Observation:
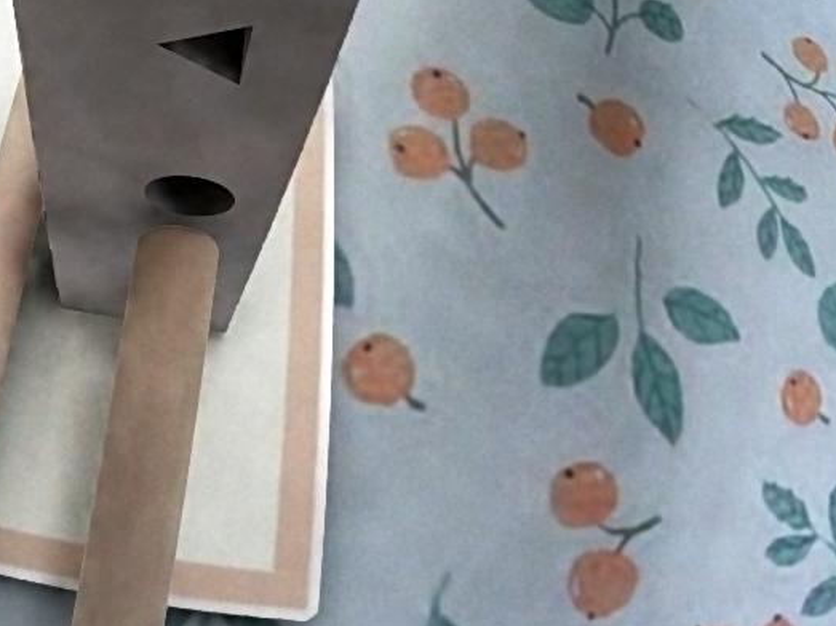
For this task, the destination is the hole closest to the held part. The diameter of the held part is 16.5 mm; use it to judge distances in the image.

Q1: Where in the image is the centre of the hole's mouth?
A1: (189, 196)

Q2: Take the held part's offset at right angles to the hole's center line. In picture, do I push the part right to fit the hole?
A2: Yes

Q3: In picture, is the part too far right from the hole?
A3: No

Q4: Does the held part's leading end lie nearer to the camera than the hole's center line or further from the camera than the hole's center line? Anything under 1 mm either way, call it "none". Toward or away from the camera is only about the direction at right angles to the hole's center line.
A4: further

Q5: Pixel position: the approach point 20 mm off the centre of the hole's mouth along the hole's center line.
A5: (175, 293)

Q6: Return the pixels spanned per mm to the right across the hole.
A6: 5.2

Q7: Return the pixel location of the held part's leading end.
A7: (180, 229)

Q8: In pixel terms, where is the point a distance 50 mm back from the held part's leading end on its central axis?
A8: (142, 474)

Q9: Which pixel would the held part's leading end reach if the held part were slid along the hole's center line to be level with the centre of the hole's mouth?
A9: (182, 217)

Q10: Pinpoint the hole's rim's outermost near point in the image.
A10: (192, 176)

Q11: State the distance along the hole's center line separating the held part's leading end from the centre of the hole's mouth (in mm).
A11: 2.6 mm

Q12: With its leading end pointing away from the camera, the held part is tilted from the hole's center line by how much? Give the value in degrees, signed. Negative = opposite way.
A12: -7

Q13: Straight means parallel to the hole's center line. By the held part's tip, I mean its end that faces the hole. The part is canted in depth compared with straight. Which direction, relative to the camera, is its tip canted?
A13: Toward the camera
